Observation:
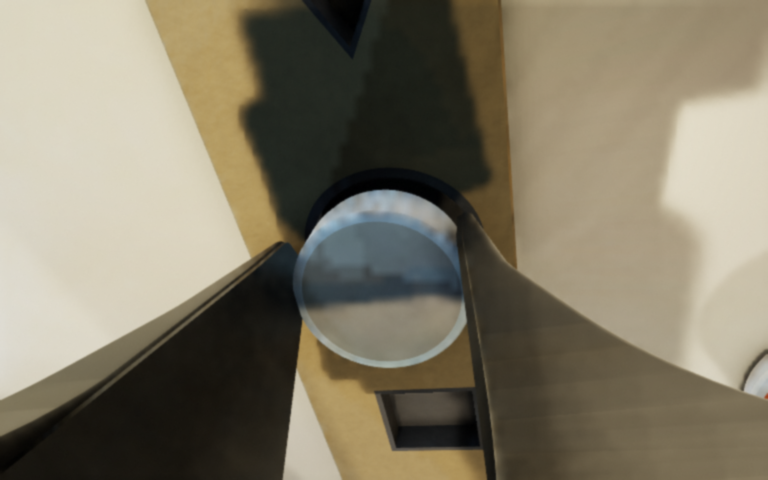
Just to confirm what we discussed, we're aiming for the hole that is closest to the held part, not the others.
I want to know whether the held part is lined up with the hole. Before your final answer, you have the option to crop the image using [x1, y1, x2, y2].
[170, 60, 510, 400]
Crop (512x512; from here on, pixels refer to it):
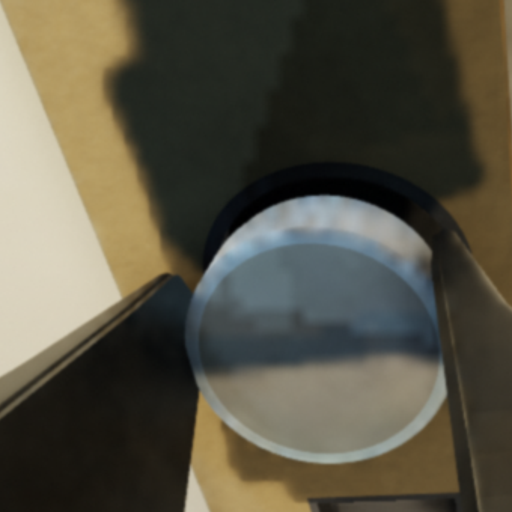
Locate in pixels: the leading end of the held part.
(329, 308)
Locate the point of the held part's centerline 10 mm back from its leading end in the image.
(320, 339)
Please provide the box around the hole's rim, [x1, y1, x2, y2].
[217, 177, 459, 372]
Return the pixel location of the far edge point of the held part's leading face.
(313, 406)
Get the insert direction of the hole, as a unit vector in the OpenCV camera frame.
[0.10, -0.58, 0.80]
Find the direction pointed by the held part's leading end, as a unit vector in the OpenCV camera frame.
[0.13, -0.42, 0.90]
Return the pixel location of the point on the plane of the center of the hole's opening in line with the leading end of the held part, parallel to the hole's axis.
(335, 270)
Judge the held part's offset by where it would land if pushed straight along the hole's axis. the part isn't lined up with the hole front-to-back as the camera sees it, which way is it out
forward, toward the camera
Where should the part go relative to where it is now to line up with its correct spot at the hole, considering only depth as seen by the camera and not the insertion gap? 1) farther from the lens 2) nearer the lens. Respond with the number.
1
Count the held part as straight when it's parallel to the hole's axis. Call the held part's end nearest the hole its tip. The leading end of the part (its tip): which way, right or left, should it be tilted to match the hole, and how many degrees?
Left, 2.6°
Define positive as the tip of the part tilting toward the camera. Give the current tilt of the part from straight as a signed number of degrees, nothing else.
-10.7
